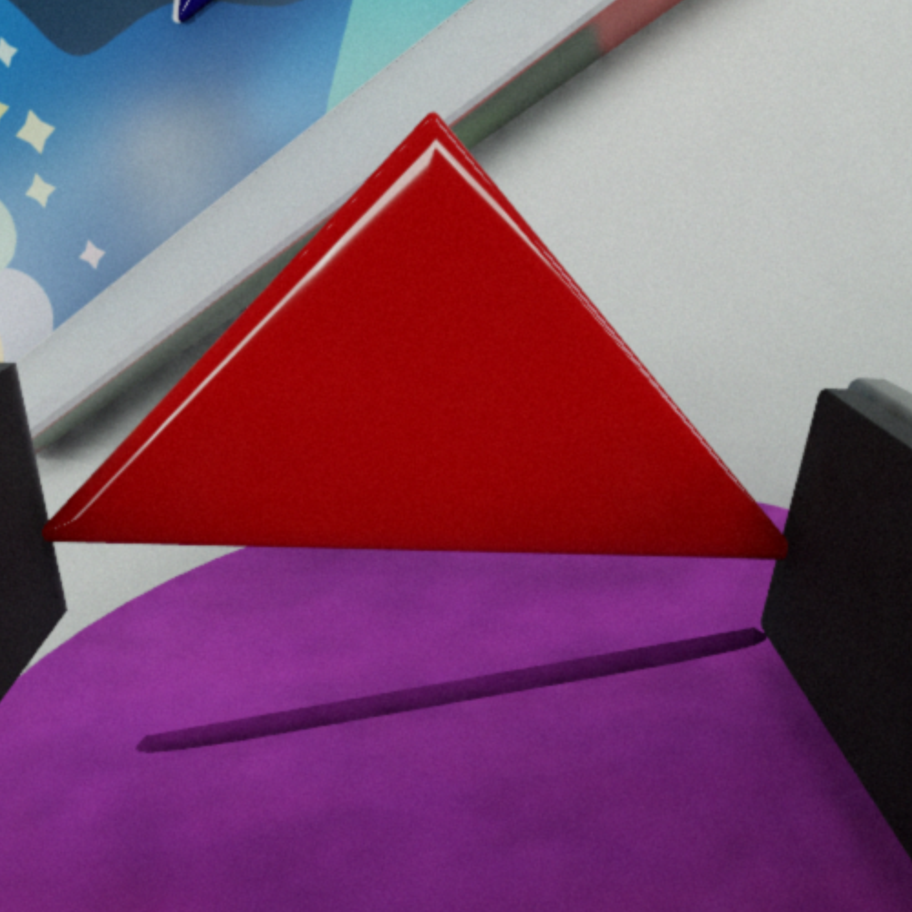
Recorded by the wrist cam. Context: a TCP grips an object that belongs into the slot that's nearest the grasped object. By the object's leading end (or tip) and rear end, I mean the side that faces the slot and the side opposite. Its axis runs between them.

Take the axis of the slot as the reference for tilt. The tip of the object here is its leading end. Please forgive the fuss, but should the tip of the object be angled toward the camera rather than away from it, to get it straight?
No

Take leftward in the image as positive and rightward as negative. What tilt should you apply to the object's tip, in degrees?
-11°

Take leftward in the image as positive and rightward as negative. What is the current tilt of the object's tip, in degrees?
11°

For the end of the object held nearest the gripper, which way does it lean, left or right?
right

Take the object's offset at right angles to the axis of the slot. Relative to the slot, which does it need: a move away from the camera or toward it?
away

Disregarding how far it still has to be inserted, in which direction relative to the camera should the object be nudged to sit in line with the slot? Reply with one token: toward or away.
away
